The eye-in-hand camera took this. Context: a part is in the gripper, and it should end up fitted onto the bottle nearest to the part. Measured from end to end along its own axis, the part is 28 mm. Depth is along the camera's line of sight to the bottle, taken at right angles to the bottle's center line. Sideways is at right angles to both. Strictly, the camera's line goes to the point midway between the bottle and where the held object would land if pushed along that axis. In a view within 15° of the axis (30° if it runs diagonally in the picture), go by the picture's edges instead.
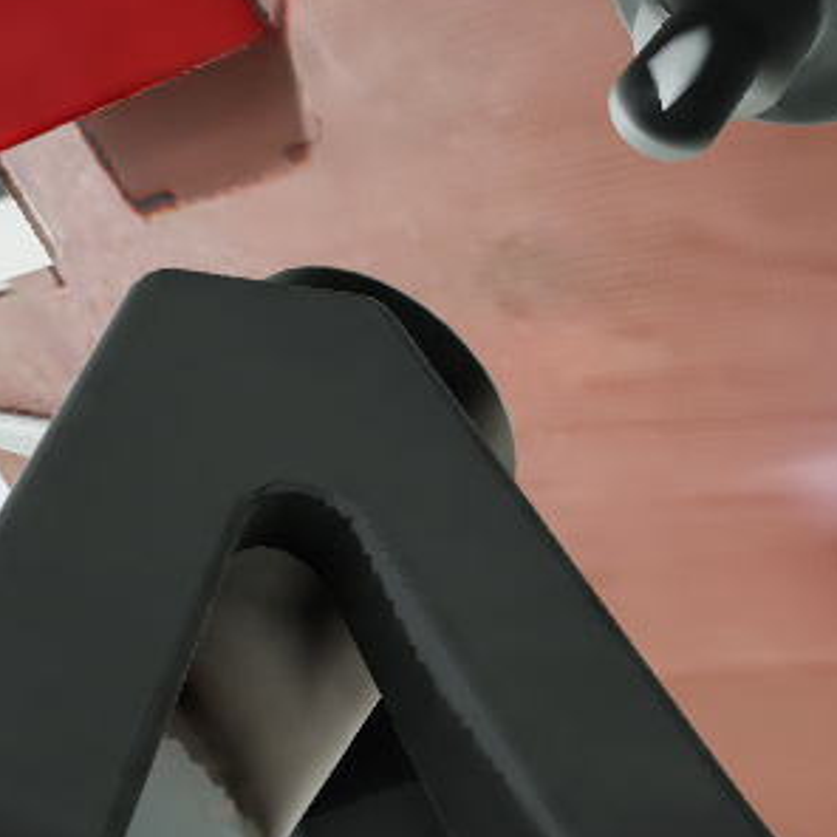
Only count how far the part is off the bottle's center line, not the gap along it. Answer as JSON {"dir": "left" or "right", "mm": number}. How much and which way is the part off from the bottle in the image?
{"dir": "left", "mm": 3}

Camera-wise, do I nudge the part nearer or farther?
nearer

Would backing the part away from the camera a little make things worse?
Yes

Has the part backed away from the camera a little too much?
Yes
